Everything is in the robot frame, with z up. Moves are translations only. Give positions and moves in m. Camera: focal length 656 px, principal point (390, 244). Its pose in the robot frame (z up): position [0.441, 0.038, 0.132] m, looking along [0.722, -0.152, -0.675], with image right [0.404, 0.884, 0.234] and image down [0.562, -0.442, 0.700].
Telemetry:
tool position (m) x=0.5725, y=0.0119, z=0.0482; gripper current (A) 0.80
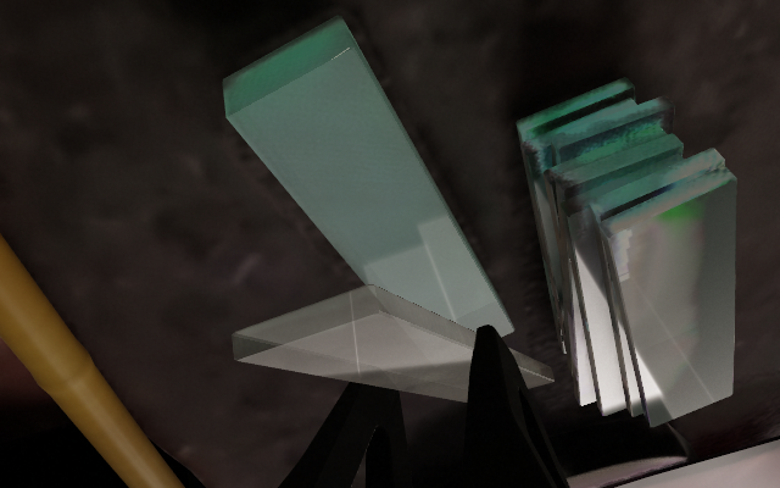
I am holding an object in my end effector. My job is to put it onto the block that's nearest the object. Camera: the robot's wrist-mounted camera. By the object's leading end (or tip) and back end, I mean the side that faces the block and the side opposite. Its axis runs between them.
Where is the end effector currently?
x=0.5725, y=0.0119, z=0.0482
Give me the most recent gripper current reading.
0.80 A
